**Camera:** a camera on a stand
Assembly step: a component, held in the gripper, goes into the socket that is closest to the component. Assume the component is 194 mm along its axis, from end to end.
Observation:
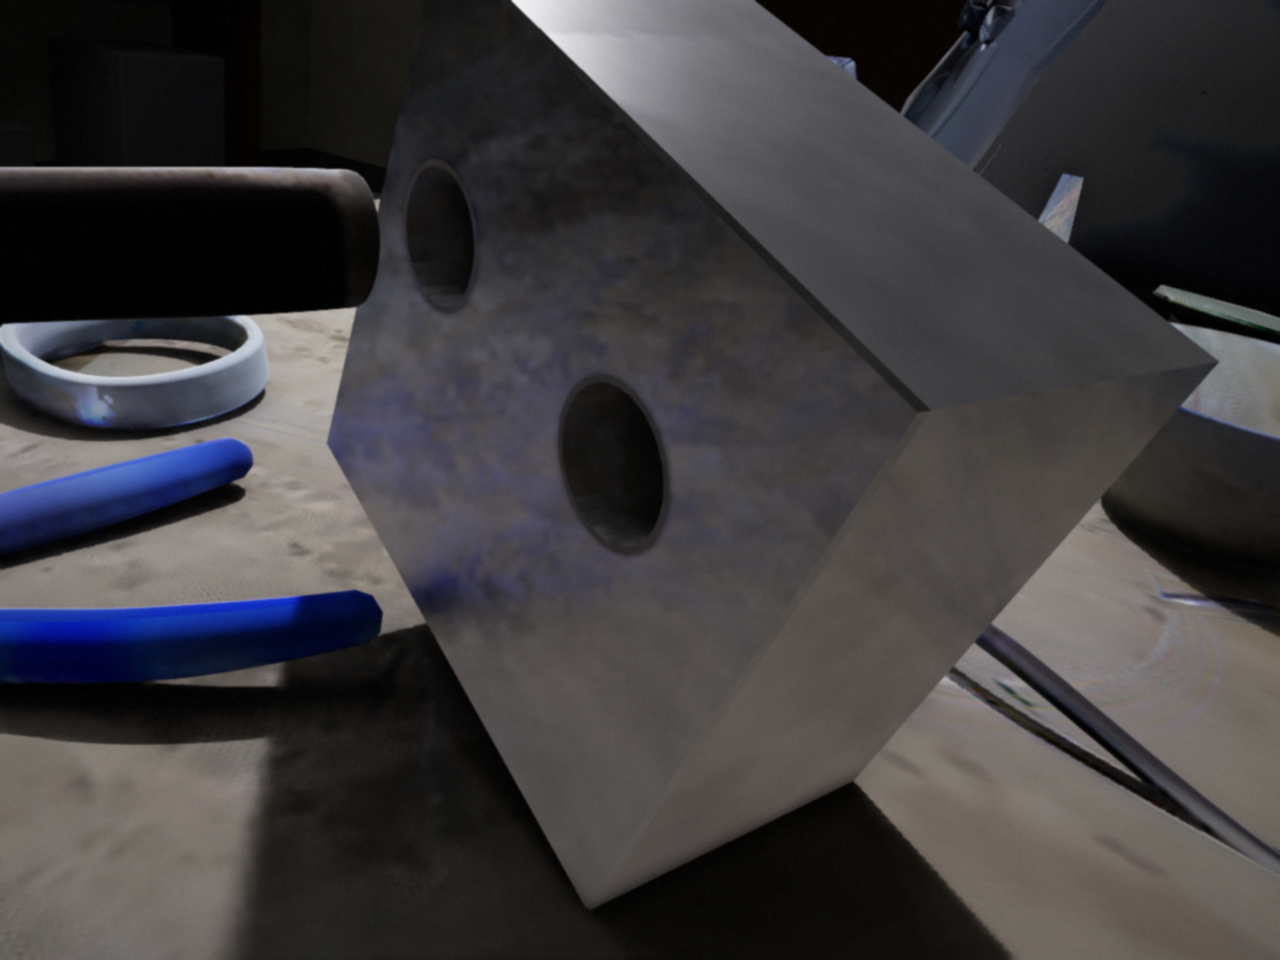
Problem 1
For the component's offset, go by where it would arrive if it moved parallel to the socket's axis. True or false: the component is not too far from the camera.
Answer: False
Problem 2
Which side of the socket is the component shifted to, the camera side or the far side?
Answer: The far side, 4 mm.
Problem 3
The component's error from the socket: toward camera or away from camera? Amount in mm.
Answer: Away from camera, 4 mm.
